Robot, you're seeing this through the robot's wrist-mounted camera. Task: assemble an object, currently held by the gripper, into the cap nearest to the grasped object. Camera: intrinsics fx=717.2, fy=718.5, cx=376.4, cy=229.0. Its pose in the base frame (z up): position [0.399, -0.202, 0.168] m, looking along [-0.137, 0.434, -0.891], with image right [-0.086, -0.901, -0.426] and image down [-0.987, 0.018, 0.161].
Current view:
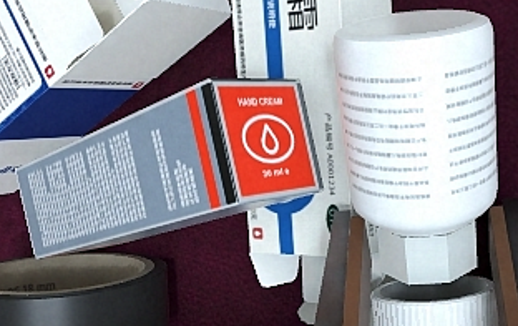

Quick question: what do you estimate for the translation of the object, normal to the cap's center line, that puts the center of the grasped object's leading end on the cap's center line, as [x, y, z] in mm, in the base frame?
[0.0, -2.1, 3.7]
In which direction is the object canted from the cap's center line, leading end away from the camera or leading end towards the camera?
Away
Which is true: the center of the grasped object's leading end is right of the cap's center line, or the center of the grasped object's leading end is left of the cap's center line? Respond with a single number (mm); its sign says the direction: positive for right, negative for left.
-1
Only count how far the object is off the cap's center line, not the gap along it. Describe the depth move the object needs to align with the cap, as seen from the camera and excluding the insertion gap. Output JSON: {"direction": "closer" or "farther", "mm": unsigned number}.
{"direction": "closer", "mm": 4}
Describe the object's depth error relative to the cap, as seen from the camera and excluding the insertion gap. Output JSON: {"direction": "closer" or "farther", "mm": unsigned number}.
{"direction": "farther", "mm": 4}
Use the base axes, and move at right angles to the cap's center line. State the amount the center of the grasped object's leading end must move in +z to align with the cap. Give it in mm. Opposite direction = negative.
4
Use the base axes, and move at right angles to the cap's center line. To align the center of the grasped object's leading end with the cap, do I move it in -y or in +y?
-y
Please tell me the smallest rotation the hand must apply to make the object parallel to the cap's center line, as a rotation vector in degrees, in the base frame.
[0, 16, 7]
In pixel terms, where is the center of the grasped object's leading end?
[428, 260]
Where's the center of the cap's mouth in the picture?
[433, 287]
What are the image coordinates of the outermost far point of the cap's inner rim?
[432, 276]
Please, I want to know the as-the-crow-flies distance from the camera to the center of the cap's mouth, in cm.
16.8 cm
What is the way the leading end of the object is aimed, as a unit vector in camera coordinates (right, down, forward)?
[0.10, 0.90, 0.42]
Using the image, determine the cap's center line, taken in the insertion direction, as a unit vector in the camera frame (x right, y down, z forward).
[0.09, 0.99, 0.14]
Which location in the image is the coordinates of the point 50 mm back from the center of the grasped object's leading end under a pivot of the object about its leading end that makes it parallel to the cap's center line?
[412, 45]
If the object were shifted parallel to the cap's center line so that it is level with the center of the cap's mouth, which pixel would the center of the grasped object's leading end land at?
[430, 283]
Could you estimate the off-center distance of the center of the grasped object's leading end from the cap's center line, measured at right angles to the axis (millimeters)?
4 mm
